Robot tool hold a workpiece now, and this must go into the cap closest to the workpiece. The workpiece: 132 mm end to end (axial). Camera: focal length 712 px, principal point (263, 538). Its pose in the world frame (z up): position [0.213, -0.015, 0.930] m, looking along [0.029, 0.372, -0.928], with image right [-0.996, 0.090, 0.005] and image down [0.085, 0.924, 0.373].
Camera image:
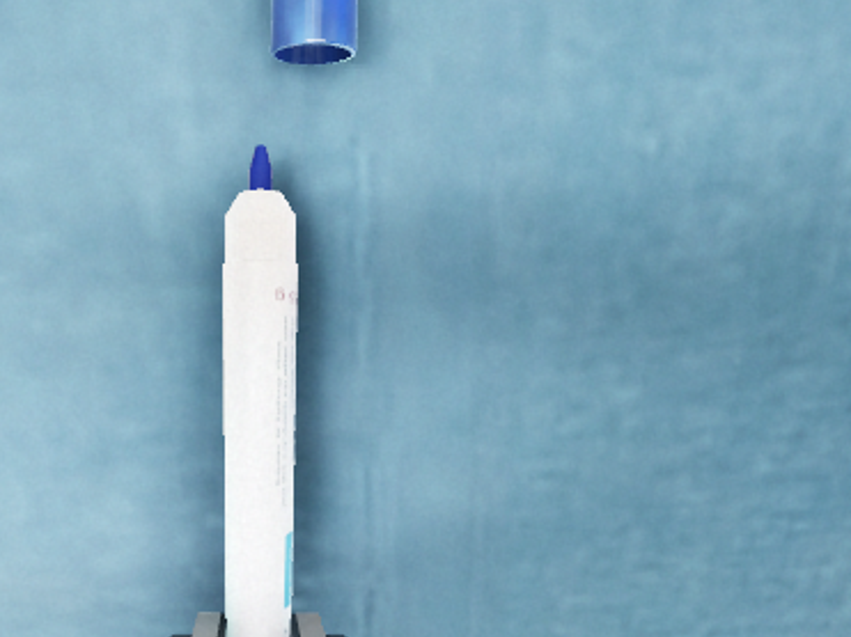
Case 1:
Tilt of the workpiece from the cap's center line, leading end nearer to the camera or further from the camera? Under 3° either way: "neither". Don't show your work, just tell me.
further
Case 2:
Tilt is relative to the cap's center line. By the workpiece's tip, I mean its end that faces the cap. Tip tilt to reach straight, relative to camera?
7.3° toward the camera.
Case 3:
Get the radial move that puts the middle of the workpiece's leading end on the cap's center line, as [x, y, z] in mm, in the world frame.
[-9.2, 0.8, -1.8]
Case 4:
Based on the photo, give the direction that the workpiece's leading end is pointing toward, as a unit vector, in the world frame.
[-0.10, -0.99, -0.13]
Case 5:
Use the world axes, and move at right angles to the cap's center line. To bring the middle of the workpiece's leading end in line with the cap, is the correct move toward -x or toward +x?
-x
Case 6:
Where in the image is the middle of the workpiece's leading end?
(260, 146)
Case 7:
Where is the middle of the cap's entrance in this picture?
(313, 54)
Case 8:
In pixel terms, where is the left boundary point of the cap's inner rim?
(274, 55)
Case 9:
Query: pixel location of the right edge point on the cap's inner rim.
(352, 54)
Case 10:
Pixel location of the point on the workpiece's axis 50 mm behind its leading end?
(259, 422)
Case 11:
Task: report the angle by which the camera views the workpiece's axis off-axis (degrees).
75.8°
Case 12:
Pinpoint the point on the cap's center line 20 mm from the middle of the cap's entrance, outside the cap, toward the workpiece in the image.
(310, 180)
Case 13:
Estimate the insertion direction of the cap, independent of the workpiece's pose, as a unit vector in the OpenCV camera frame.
[0.00, -0.93, -0.37]
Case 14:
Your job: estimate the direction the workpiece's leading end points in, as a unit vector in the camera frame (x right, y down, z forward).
[0.01, -0.97, -0.25]
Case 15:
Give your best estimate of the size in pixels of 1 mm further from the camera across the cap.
1.5
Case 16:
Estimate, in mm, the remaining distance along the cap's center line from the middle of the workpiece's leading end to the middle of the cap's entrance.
15 mm
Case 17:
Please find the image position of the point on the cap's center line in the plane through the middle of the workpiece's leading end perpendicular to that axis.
(310, 147)
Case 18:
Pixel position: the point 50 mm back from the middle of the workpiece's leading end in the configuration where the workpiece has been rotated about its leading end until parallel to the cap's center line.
(260, 418)
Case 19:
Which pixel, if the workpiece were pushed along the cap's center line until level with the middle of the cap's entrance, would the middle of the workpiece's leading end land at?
(260, 52)
